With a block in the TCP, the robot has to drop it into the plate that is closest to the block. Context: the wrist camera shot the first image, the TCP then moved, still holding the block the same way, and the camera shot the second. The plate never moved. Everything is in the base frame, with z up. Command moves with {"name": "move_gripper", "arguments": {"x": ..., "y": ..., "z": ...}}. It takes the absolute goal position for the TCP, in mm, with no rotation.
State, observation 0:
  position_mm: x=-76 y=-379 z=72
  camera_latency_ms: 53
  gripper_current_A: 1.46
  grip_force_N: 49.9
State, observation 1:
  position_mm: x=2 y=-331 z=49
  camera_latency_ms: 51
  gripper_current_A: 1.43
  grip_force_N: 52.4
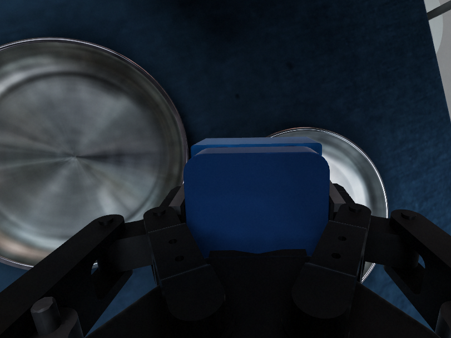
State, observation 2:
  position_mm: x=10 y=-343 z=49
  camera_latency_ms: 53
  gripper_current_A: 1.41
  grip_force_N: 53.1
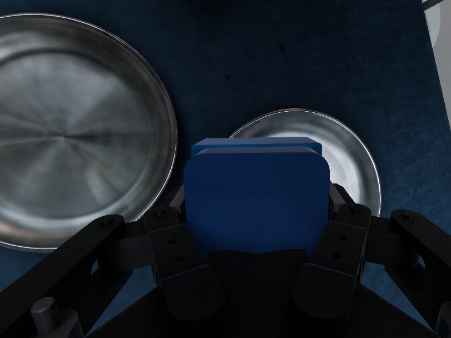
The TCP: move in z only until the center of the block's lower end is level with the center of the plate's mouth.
{"name": "move_gripper", "arguments": {"x": 10, "y": -343, "z": 30}}
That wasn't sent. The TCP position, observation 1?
x=2 y=-331 z=49
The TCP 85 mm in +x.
{"name": "move_gripper", "arguments": {"x": 95, "y": -343, "z": 49}}
